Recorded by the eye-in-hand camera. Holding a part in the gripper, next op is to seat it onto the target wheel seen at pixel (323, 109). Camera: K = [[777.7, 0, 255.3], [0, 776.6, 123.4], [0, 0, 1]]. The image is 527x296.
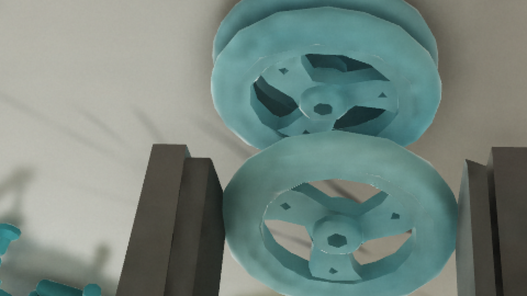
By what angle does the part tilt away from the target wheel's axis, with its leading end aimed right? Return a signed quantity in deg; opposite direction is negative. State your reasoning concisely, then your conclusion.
Leading end at x=338, y=211
10 mm back along its center line: x=335, y=272
If it were straight, that would be at x=335, y=281
The difference has a component of 1.0 px left
At about 8.22 px/mm, that's 1.0 / 8.22 = 0.1 mm
Its rear end leans asin(0.1 / 10) = 1° that way, so its leading end points right
So: 1
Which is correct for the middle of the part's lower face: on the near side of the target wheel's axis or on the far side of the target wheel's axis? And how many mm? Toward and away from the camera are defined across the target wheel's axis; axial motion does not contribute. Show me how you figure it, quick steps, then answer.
Leading end at x=338, y=211, target wheel at x=323, y=109
Gap along the axis ≈ 11.2 mm
Pushed straight on, it lands at x=341, y=142
Its miss has a component of 31.6 px to the far side
Scale that way ≈ 4.35 px/mm
Offset = 31.6 / 4.35 = 7.3 mm
So: 7.3 mm to the far side
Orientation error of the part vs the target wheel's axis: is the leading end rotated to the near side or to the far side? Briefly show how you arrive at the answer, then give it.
If it were straight, the part would be seen about 60° from end-on
It's seen about 47° from end-on
Its rear end leans 60 - 47 = 13° to the near side, so its leading end points to the far side
So: far side
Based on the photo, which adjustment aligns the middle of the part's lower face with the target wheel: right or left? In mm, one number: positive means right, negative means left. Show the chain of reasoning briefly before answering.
Leading end at x=338, y=211, target wheel at x=323, y=109
Gap along the axis ≈ 11.2 mm
Pushed straight on, it lands at x=341, y=142
Its miss has a component of 19.4 px right
Scale that way ≈ 7.4 px/mm
Offset = 19.4 / 7.4 = 2.6 mm
So: -2.6
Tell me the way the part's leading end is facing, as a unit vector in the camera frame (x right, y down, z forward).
[0.12, -0.65, 0.75]
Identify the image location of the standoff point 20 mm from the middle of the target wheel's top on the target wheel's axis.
x=315, y=244
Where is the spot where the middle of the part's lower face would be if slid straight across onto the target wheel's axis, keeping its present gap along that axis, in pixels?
x=319, y=180
